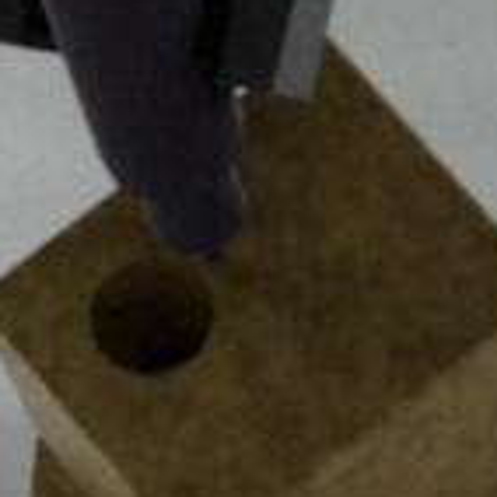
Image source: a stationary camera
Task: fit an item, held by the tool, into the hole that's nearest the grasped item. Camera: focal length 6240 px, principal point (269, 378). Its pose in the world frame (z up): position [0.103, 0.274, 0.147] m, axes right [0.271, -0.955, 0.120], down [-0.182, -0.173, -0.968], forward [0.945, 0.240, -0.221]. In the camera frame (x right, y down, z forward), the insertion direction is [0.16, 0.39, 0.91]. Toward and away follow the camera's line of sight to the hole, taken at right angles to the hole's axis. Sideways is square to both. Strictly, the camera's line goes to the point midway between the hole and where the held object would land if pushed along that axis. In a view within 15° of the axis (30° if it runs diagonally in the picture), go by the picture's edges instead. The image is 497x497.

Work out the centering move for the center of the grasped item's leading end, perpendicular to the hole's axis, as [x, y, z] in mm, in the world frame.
[-3.0, 3.7, -4.4]
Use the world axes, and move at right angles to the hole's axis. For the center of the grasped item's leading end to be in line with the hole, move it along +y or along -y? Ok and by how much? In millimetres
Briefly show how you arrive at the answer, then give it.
Move right ≈ -6.1 mm, along [0.33, -0.81, 0.48]
Move farther from the camera ≈ -2.1 mm, along [0.46, 0.58, 0.67]
y: -6.1 × -0.81 + -2.1 × 0.58 = 3.7 mm
Final answer: 3.7 mm +y
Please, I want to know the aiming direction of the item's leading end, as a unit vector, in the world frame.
[0.81, 0.01, -0.59]
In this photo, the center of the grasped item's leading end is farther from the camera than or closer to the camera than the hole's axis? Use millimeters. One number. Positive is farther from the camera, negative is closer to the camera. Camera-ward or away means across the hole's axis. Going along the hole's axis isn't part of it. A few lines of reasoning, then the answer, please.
Leading end at (212, 257), hole at (151, 315)
Gap along the axis ≈ 1.0 mm
Pushed straight in, it lands at (215, 262)
Its miss has a component of 24.5 px farther from the camera
Scale that way ≈ 11.58 px/mm
Offset = 24.5 / 11.58 = 2.1 mm
Final answer: 2.1
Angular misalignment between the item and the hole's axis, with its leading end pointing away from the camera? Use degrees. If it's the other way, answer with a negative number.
-1
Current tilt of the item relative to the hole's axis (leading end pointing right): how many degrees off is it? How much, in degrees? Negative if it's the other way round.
-1
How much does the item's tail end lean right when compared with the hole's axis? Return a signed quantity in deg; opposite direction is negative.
1
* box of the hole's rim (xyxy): [89, 258, 214, 373]
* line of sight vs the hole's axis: 26 degrees
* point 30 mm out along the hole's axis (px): (80, 150)
